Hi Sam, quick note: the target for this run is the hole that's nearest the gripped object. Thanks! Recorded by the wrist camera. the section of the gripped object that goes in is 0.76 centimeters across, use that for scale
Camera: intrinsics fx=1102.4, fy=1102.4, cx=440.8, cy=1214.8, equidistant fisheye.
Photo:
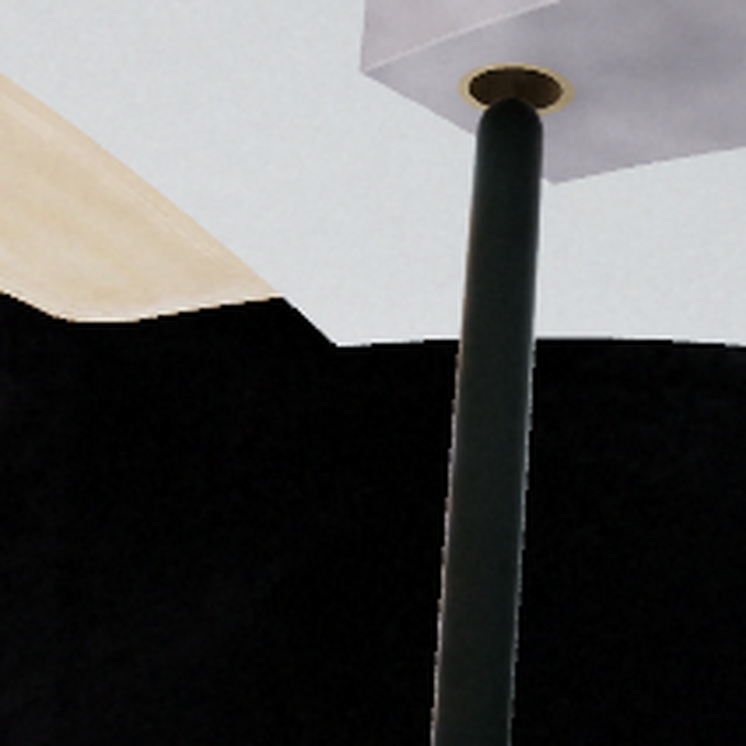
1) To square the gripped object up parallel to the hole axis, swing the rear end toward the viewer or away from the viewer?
away

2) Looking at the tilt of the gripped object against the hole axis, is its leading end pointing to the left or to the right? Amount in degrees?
right, 0.6°

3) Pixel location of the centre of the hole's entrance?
[515, 90]

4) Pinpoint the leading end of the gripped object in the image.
[512, 101]

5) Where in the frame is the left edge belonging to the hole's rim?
[467, 88]

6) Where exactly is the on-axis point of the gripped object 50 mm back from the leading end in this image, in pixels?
[490, 437]

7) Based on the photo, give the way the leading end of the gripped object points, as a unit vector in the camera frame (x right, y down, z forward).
[0.06, -0.97, -0.23]

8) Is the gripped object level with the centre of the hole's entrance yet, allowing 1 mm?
yes

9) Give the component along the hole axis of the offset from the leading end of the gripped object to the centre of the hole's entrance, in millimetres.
0.5 mm

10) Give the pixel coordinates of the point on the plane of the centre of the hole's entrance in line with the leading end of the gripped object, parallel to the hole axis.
[512, 98]

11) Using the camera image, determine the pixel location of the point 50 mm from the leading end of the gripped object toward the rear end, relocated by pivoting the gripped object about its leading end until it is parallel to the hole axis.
[493, 470]
